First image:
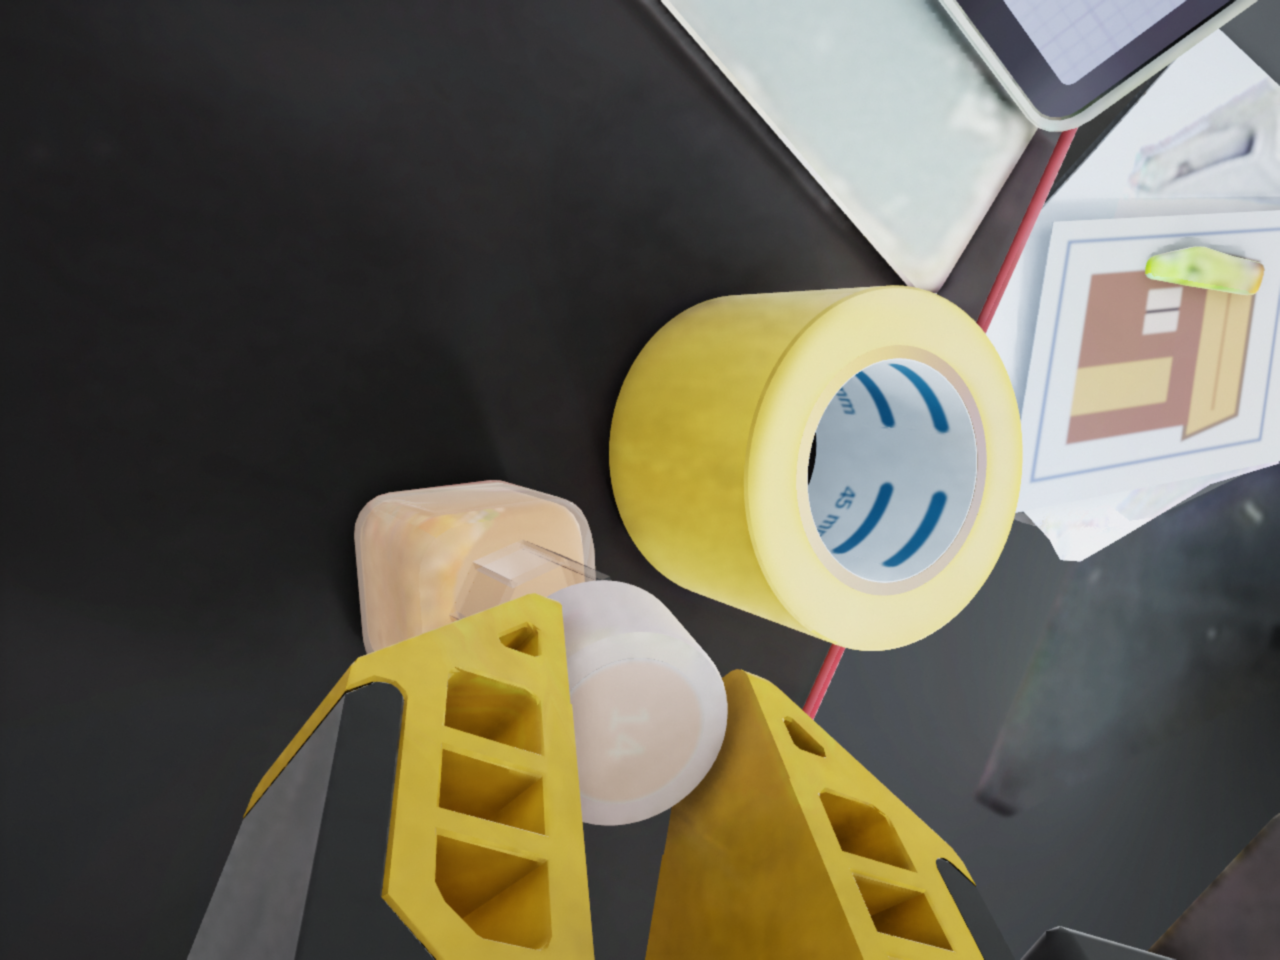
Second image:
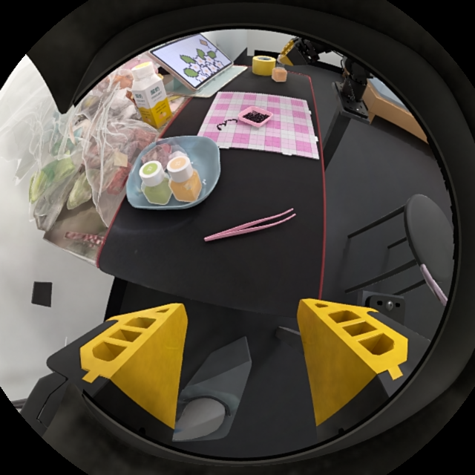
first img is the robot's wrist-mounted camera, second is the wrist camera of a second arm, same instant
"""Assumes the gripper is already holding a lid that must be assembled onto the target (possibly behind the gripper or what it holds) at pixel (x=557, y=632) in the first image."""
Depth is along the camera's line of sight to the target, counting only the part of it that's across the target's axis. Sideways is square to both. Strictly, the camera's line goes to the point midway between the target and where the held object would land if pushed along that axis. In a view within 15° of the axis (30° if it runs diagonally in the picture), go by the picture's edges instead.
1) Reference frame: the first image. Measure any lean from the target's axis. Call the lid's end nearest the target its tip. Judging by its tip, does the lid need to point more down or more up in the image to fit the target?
down
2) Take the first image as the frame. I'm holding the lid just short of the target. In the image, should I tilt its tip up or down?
Down
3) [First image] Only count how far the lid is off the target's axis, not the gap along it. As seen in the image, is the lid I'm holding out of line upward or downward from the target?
downward
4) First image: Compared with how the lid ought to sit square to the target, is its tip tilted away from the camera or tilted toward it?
Away from the camera
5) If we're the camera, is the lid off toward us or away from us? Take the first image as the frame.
away from us
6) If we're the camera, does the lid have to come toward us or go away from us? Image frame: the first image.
toward us
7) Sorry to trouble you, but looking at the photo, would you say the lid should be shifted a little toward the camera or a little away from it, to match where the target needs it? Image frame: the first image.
toward
